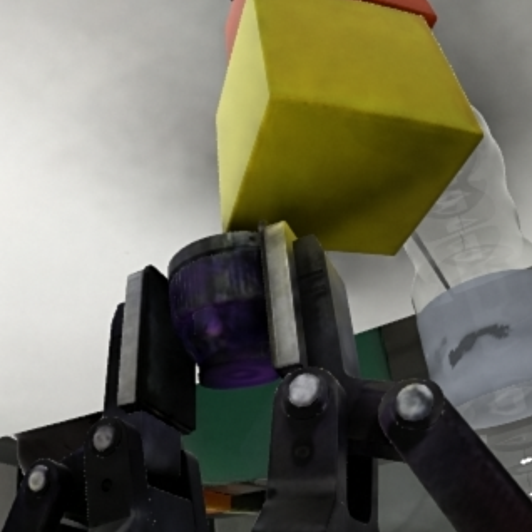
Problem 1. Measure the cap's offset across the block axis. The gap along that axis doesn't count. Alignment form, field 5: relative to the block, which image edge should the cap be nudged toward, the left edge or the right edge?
Right edge
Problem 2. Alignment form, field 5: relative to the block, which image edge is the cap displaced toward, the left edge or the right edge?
Left edge
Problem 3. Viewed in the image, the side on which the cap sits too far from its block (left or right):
Left
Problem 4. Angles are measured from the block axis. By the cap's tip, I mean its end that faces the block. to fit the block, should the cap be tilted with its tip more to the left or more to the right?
right
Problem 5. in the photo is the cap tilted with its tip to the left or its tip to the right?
left
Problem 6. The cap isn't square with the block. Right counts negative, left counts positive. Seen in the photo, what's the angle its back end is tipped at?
-2°
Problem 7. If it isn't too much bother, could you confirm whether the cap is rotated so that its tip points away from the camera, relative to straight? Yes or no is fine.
No
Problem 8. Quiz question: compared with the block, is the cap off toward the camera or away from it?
Away from it
